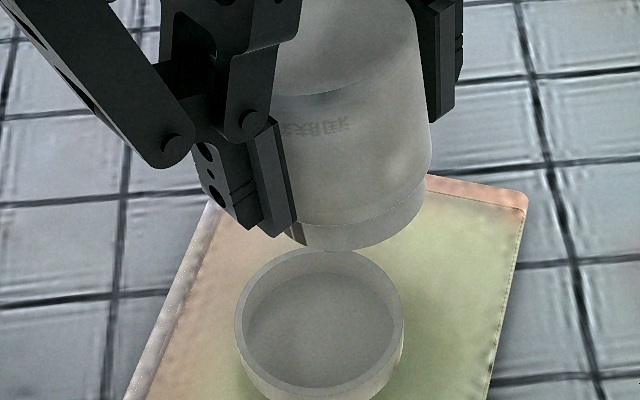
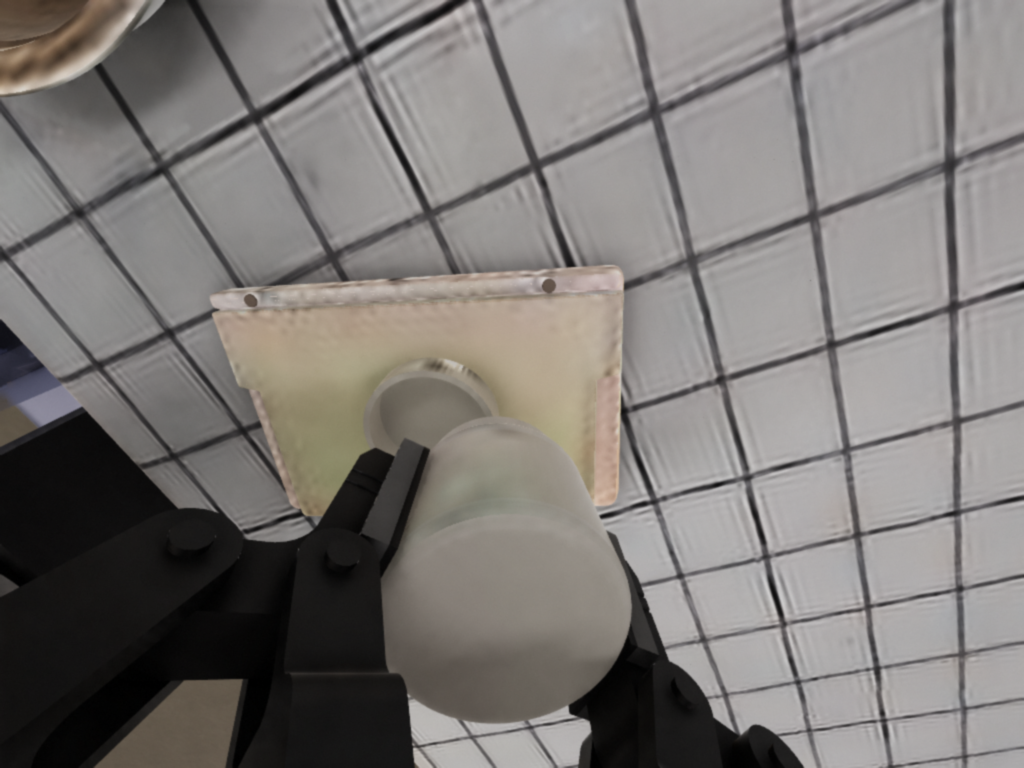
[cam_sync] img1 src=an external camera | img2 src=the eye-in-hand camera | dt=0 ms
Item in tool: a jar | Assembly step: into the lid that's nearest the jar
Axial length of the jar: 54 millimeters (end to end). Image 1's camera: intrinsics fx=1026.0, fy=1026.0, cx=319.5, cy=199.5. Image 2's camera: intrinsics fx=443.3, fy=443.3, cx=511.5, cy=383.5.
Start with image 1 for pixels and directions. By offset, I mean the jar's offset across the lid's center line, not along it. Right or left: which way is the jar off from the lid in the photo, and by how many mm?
Right, 11.6 mm

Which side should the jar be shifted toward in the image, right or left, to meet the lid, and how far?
Left, 11.6 mm

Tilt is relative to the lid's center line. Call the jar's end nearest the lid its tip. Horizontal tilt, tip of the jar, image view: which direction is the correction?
Left

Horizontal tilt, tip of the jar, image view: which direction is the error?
Right

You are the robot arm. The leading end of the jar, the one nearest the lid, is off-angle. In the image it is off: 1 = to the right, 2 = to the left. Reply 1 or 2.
1

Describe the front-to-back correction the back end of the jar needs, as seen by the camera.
Leaning toward the camera

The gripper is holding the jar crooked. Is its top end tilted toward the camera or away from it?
away

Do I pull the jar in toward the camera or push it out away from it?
Pull it in toward the camera, 22.6 mm.
